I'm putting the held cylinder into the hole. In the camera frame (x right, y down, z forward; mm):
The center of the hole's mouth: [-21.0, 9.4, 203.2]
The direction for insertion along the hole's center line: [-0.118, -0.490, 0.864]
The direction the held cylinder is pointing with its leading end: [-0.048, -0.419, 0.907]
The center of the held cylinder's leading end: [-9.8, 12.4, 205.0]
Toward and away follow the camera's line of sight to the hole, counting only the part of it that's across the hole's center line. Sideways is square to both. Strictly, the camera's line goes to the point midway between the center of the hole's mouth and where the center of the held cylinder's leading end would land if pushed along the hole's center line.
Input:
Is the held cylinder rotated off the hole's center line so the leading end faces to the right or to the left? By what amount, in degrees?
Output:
4° right
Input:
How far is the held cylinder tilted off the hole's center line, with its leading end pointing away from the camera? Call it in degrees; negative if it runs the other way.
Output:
5
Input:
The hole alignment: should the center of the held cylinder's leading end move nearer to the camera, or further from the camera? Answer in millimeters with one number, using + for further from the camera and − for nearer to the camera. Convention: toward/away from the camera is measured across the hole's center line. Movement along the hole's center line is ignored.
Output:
-4.0
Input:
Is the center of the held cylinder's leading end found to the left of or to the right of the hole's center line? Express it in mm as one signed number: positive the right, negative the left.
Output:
10.9
